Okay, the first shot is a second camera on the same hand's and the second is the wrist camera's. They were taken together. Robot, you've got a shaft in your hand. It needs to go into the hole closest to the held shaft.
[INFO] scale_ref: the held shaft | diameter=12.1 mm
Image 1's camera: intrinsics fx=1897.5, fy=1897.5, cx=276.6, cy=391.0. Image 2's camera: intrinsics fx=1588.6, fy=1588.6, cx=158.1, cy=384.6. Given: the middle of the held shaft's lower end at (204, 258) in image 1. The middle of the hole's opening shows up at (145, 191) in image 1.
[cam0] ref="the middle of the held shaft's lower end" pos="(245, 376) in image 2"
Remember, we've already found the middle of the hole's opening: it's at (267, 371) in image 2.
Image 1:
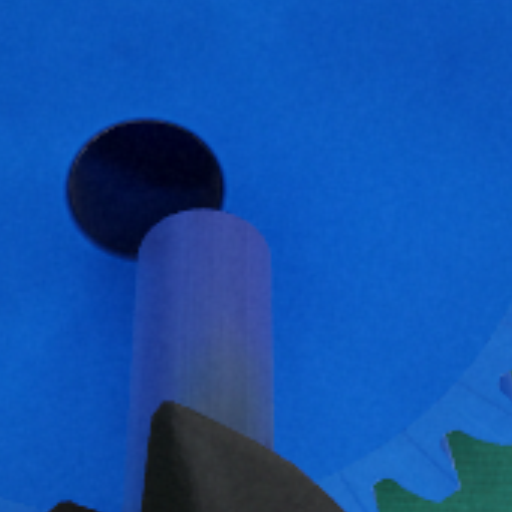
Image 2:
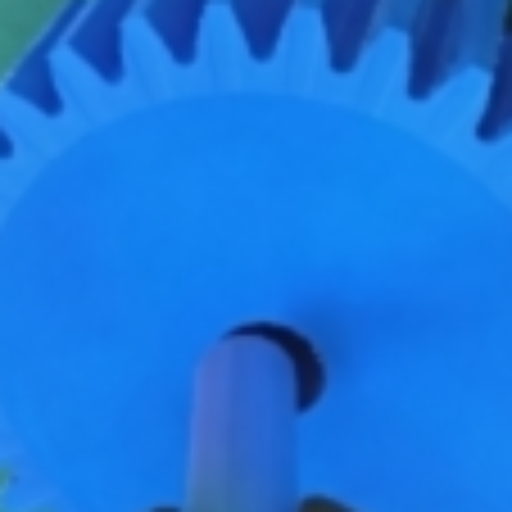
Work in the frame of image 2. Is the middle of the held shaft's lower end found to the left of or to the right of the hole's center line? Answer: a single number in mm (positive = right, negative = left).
-2.4
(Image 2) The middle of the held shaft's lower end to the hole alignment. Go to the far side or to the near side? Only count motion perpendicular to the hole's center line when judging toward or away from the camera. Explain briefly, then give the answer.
Image 2: leading end at (245, 376), hole at (267, 371)
Image 1: leading end at (204, 258), hole at (145, 191)
Let g be the gap along the axis, d the offset away from image 2's camera, and s the offset to the right in image 2
s ≈ -2.4 mm
In image 2 it looks 1.4 mm out along the axis: 0.58 g + 0.81 d + 0.01 s = 1.4
In image 1 it looks 6.3 mm out along the axis: 0.46 g - 0.69 d + 0.57 s = 6.3
Solving: g = 9.3 mm, d = -4.9 mm
Answer: Far side
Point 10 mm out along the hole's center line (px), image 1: (148, 242)
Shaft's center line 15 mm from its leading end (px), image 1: (201, 371)
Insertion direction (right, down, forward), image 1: [-0.08, -0.54, 0.83]
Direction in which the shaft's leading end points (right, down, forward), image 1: [-0.01, -0.69, 0.72]
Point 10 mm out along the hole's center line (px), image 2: (252, 416)
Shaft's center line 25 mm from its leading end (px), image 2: (242, 498)
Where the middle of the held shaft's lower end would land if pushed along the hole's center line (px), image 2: (260, 335)
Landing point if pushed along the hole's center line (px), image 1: (199, 211)
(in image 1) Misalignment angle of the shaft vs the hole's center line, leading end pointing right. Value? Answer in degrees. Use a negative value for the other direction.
+4
